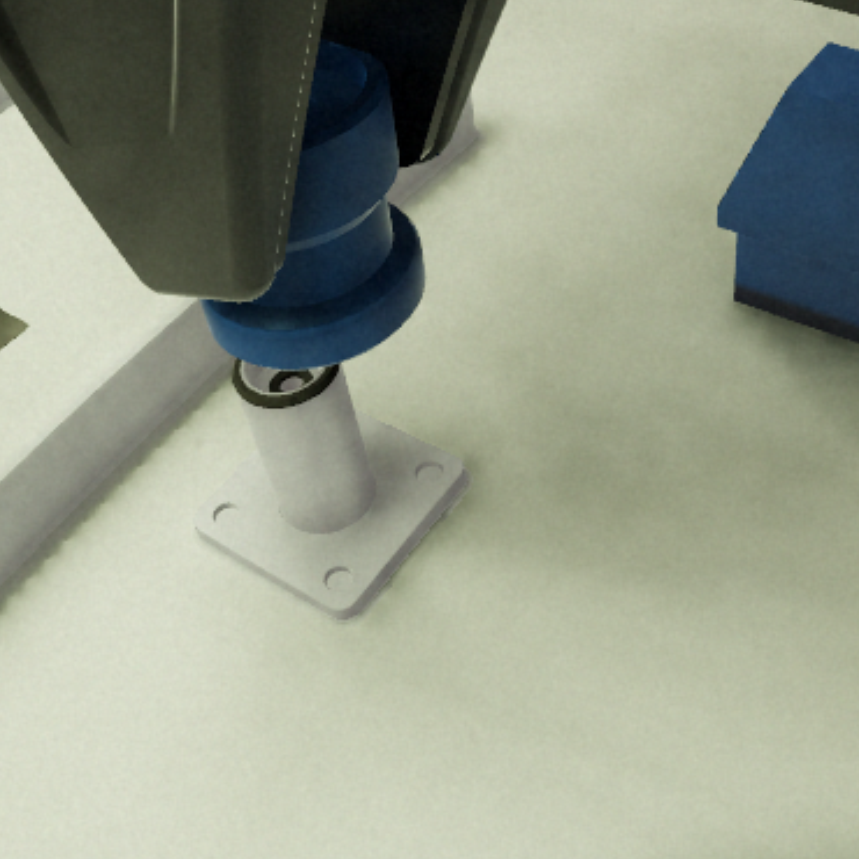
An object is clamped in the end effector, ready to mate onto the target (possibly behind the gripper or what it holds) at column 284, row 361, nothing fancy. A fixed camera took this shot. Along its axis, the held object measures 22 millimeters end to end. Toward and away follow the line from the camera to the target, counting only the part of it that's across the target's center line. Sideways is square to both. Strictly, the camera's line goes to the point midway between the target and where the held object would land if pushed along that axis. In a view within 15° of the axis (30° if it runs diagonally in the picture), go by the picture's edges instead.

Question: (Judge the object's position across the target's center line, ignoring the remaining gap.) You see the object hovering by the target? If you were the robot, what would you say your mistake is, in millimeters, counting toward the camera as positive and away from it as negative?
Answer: +5.8 mm

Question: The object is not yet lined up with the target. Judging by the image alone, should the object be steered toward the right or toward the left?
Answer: Toward the left

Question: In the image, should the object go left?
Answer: Yes

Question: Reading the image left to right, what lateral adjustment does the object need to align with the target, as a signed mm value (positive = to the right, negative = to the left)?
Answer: -3.4 mm
